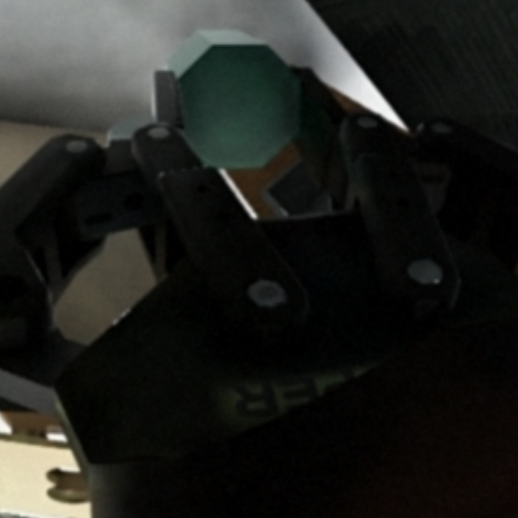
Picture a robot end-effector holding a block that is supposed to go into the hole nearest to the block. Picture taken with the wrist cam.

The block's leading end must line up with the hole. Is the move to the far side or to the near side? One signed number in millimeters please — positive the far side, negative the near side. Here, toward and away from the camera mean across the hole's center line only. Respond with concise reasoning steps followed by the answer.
Leading end at (266, 131), hole at (331, 178)
Gap along the axis ≈ 25.0 mm
Pushed straight in, it lands at (305, 179)
Its miss has a component of 15.5 px to the far side
Scale that way ≈ 1.66 px/mm
Offset = 15.5 / 1.66 = 9.3 mm
Answer: -9.3

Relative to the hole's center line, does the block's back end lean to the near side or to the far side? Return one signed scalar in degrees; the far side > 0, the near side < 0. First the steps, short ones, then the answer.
If it were straight, the block would be seen about 62° from end-on
It's seen about 68° from end-on
Its back end leans 68 - 62 = 6° to the far side, so its leading end points to the near side
Answer: 6

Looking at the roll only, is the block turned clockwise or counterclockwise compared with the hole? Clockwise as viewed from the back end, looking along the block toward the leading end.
clockwise

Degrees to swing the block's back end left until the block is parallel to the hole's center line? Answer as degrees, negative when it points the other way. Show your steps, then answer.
Leading end at (266, 131)
30 mm back along its center line: (204, 68)
If it were straight, that would be at (213, 64)
The difference has a component of 9.6 px left
At about 3.19 px/mm, that's 9.6 / 3.19 = 3.0 mm
Its back end leans asin(3.0 / 30) = 6° that way, so its leading end points right
Answer: -6
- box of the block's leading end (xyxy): [235, 98, 304, 171]
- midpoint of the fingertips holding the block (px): (230, 96)
